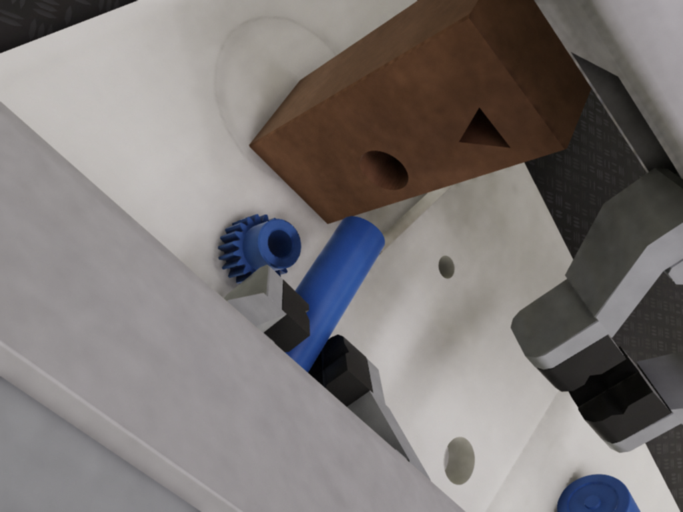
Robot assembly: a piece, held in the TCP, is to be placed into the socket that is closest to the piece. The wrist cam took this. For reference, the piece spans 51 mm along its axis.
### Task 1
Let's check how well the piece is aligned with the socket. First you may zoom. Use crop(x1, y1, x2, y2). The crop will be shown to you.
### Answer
crop(250, 100, 480, 330)
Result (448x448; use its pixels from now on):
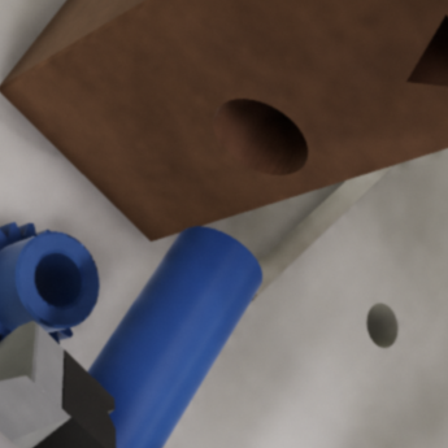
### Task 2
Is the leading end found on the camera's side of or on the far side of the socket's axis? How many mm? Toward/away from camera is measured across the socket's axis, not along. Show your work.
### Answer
Leading end at (221, 257), socket at (259, 138)
Gap along the axis ≈ 19.7 mm
Pushed straight in, it lands at (275, 165)
Its miss has a component of 15.1 px away from the camera
Scale that way ≈ 3.92 px/mm
Offset = 15.1 / 3.92 = 3.9 mm
Final answer: far side, 3.9 mm
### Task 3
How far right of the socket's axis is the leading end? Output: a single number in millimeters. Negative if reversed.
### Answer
+4.2
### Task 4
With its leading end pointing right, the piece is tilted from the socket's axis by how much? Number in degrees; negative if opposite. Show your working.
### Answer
Leading end at (221, 257)
20 mm back along its center line: (156, 359)
If it were straight, that would be at (159, 361)
The difference has a component of 4.0 px left
At about 7.08 px/mm, that's 4.0 / 7.08 = 0.6 mm
Its rear end leans asin(0.6 / 20) = 2° that way, so its leading end points right
Final answer: +2
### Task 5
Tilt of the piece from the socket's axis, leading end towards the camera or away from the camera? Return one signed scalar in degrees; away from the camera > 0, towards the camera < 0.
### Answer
0
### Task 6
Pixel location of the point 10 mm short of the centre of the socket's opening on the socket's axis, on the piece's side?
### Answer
(232, 183)
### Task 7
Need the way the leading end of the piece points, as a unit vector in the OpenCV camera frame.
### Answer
[0.47, -0.74, 0.48]
